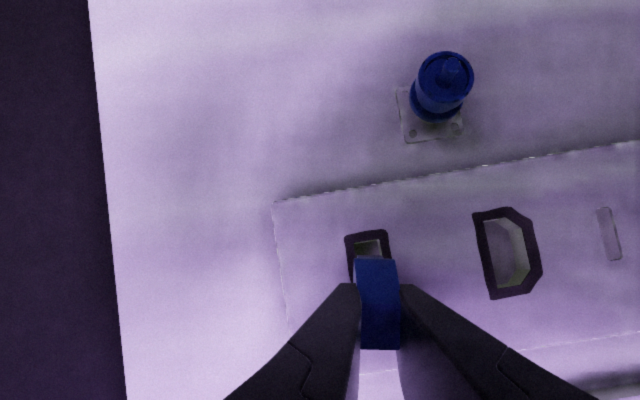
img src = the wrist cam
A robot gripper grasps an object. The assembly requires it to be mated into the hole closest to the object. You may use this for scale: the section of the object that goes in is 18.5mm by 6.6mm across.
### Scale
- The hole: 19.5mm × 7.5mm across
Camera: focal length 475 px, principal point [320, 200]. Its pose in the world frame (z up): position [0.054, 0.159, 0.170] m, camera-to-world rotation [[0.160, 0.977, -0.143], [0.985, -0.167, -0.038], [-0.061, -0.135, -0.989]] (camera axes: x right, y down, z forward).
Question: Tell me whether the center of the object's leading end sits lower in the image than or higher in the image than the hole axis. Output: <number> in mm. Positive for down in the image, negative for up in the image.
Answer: 4
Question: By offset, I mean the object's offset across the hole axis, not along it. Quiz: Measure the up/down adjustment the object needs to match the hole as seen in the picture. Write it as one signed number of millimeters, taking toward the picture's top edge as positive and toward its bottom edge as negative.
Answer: +4 mm
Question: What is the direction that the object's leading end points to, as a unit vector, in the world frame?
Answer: [-0.24, -0.01, -0.97]
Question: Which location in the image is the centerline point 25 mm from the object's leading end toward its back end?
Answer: [379, 325]
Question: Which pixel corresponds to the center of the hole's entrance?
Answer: [372, 275]
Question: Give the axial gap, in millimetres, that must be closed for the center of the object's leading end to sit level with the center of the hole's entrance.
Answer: Can't tell exactly from nearly end-on: about 0 to 14 mm. A side view would help.
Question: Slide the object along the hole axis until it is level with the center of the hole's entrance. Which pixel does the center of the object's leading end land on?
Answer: [368, 289]
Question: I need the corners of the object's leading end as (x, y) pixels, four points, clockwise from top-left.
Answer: [357, 255], [382, 255], [380, 325], [355, 324]
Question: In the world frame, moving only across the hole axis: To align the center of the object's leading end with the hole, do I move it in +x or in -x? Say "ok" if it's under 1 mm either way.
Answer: -x
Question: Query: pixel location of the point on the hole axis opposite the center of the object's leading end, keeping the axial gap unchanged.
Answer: [373, 276]
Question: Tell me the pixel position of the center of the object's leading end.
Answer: [369, 290]
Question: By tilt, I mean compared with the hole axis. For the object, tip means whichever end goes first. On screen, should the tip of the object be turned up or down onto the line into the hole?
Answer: down
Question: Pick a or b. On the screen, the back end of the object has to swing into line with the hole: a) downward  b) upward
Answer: b
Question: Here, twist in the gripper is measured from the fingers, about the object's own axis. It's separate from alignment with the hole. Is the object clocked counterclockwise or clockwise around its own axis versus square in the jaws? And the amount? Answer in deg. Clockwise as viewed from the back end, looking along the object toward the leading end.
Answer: 0°
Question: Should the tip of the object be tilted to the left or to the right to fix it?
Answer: The tip should be tilted to the right.
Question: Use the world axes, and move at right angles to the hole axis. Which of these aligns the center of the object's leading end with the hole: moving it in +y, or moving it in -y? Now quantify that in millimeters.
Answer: +y, 2 mm
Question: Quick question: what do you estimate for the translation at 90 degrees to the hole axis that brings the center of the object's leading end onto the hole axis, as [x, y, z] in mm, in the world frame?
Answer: [-3.3, 1.7, 0.0]
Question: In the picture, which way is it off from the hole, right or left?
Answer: left
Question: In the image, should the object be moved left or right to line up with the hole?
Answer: Right
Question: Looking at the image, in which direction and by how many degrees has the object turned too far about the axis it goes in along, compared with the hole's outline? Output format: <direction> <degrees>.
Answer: clockwise 11
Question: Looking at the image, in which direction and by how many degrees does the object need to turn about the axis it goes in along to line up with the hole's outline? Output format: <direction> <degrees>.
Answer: counterclockwise 11
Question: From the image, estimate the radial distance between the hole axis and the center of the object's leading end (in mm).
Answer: 4 mm
